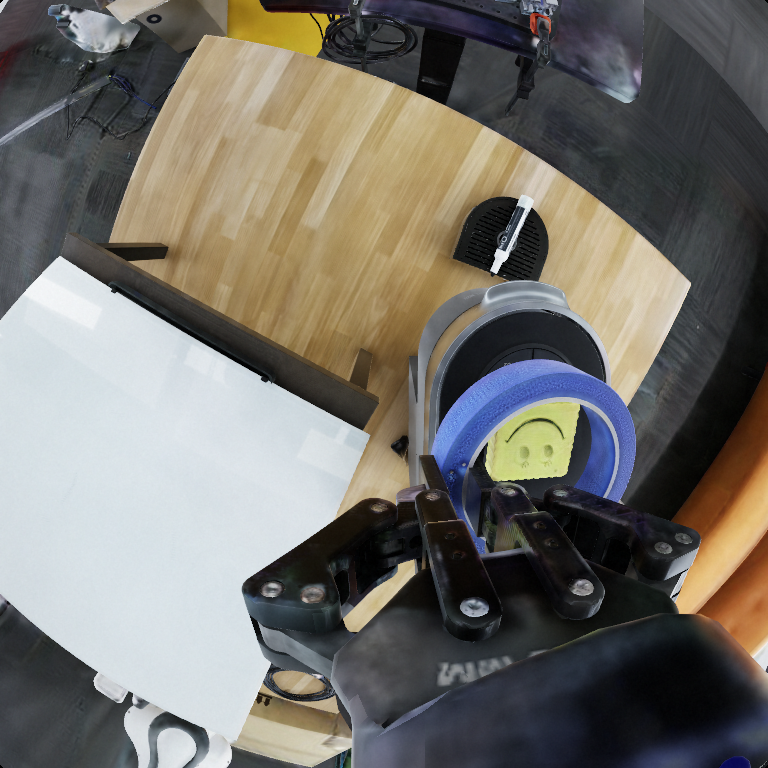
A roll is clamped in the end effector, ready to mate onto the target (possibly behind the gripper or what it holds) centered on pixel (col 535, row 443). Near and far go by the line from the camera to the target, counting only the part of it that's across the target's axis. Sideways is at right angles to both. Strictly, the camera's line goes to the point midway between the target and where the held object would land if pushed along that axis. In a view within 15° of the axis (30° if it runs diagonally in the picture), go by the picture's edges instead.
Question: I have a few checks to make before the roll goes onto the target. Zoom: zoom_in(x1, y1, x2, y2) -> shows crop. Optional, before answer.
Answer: zoom_in(380, 300, 710, 630)
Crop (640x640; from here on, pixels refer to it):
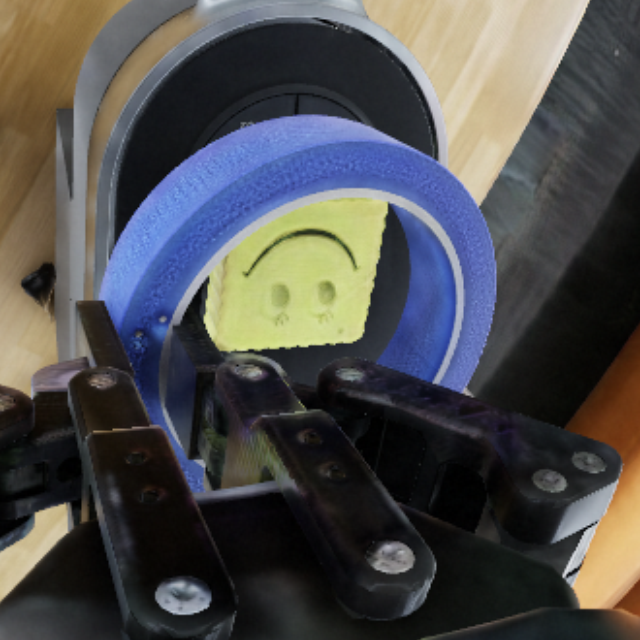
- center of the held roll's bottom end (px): x=287, y=307
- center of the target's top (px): x=302, y=277
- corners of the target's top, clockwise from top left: x=228, y=200, x=391, y=196, x=362, y=343, x=211, y=354
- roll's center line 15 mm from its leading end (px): x=308, y=334
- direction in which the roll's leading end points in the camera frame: [-0.02, -0.27, 0.96]
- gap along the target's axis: 22 mm
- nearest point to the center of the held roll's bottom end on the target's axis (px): x=328, y=315
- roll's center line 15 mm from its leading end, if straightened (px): x=305, y=336
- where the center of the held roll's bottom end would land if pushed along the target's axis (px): x=263, y=269
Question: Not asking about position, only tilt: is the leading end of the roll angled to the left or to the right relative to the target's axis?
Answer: left
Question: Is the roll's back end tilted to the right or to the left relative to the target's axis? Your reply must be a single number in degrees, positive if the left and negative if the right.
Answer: -3.9
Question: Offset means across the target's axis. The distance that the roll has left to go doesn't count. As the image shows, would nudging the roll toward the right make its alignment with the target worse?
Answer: No
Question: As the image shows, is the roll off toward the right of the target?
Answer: No
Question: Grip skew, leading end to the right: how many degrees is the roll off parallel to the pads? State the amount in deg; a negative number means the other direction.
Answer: 0.0
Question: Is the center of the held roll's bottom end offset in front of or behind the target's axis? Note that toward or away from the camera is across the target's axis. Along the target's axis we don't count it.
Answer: in front
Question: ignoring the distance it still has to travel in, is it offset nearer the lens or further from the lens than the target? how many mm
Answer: nearer the lens, 11 mm
